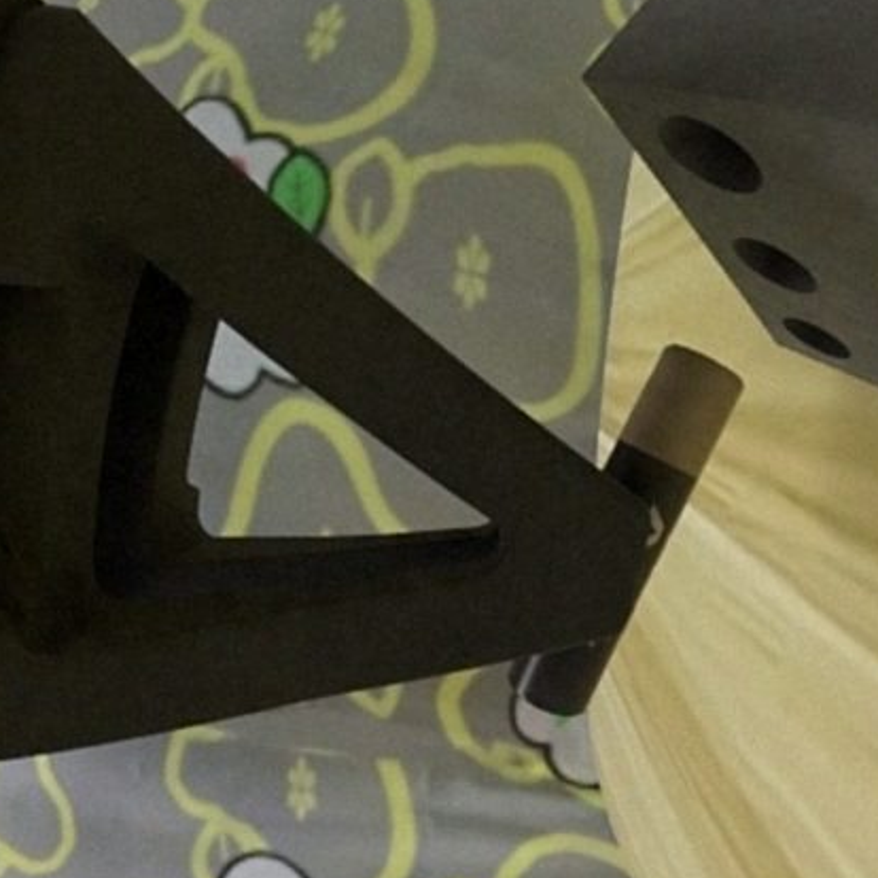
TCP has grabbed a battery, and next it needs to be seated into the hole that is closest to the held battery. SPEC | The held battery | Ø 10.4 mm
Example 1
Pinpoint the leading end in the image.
(707, 363)
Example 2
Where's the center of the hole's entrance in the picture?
(774, 266)
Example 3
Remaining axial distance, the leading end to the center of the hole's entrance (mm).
15.3 mm
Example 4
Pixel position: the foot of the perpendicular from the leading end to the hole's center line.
(713, 371)
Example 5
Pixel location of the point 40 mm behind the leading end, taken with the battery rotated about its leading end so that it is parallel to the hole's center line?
(542, 664)
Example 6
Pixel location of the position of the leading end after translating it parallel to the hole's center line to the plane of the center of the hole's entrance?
(771, 254)
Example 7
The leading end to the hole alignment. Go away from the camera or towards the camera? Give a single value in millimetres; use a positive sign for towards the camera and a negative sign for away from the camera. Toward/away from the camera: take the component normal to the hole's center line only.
-3.0
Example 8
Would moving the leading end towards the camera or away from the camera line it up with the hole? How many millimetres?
Away, 3.0 mm
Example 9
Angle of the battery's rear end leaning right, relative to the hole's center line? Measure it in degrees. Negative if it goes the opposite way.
2
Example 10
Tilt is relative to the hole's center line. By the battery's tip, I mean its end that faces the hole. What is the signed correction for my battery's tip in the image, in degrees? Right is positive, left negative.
2°
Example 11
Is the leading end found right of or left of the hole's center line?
Left
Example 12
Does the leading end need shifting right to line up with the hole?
Yes
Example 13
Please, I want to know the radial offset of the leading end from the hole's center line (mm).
3.2 mm
